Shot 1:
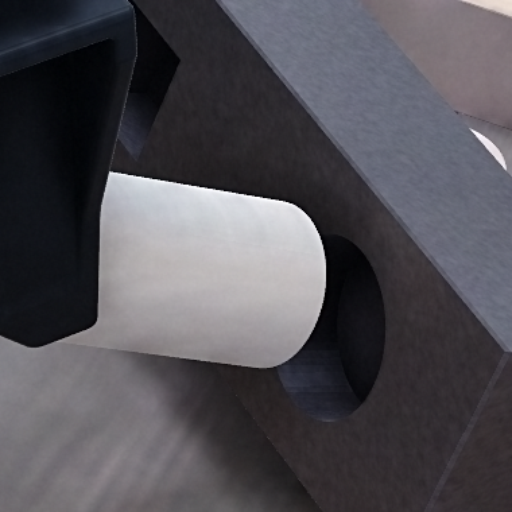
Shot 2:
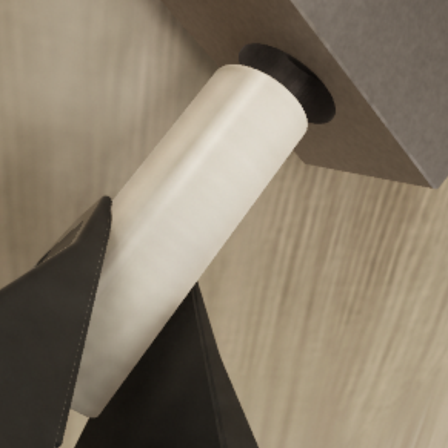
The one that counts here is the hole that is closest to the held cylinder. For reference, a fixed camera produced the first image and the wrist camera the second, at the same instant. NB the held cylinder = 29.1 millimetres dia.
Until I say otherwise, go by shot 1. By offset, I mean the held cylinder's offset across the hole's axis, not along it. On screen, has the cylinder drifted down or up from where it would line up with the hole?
Up

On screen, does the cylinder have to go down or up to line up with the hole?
Down

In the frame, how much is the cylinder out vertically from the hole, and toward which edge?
7.4 mm, toward the top edge

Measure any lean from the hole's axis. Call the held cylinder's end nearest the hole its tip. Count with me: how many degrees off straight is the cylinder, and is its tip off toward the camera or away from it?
4 degrees, away from the camera.

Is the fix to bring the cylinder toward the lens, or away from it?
Toward the lens, 0.8 mm.

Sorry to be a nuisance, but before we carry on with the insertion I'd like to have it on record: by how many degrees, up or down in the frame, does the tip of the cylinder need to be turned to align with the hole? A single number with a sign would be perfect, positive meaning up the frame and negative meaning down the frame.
+6°
